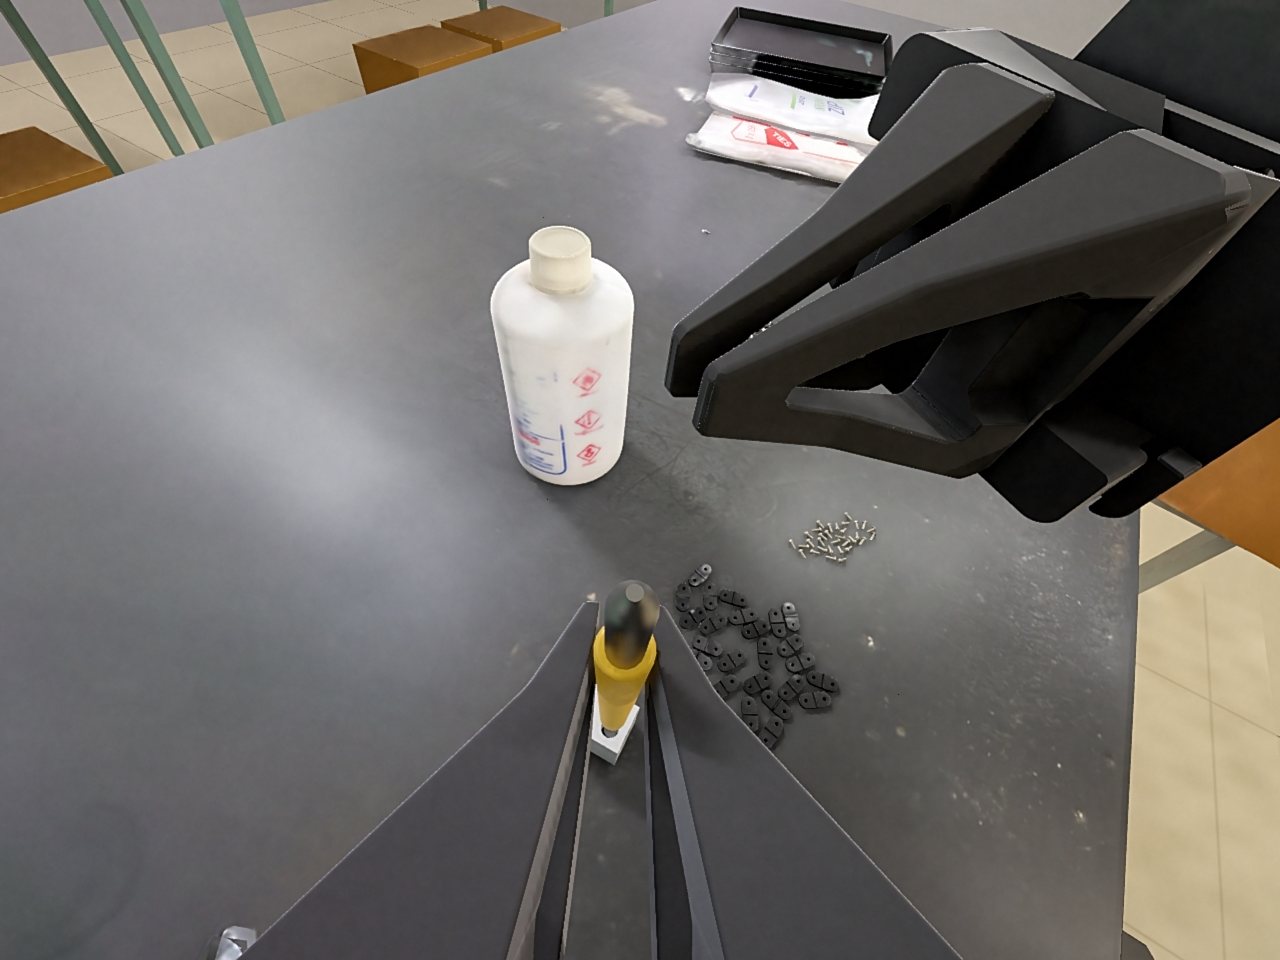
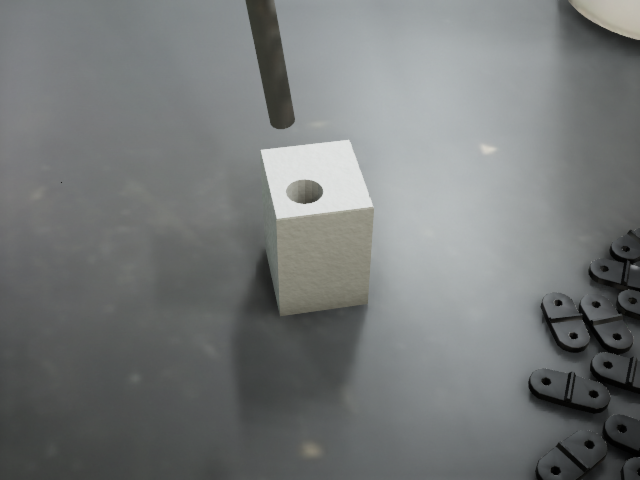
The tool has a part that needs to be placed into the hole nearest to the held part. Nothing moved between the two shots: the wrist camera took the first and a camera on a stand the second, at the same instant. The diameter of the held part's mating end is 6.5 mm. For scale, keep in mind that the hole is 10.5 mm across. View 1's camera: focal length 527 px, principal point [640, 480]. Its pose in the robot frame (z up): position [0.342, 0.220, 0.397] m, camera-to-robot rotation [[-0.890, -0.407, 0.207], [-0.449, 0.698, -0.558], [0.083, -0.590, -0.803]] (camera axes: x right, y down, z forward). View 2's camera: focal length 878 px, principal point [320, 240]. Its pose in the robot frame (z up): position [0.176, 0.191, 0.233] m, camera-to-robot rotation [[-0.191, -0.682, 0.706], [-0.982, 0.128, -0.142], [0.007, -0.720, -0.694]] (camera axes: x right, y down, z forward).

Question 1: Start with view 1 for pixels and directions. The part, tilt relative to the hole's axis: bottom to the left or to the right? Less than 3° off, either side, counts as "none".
none
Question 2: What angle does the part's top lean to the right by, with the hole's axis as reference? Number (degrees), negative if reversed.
-1
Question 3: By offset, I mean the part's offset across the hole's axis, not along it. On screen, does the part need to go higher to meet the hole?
Yes
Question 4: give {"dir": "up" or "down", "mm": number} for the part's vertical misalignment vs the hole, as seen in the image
{"dir": "down", "mm": 6.6}
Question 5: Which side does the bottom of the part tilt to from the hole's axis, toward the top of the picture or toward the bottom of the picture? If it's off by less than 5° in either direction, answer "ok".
up
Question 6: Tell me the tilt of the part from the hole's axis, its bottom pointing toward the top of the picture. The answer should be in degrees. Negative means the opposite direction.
8
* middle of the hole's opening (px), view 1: [610, 728]
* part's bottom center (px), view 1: [610, 730]
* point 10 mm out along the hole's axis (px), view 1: [610, 724]
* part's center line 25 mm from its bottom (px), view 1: [611, 727]
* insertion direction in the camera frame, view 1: [-0.08, 0.59, 0.80]
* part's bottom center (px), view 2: [282, 122]
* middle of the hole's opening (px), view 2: [304, 191]
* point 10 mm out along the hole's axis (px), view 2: [304, 164]
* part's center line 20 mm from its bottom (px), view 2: [271, 59]
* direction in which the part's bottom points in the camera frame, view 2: [0.11, 0.67, 0.73]
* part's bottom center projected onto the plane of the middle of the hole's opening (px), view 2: [285, 200]
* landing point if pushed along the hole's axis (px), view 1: [608, 740]
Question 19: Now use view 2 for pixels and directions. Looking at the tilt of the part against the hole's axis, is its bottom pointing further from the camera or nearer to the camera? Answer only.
further
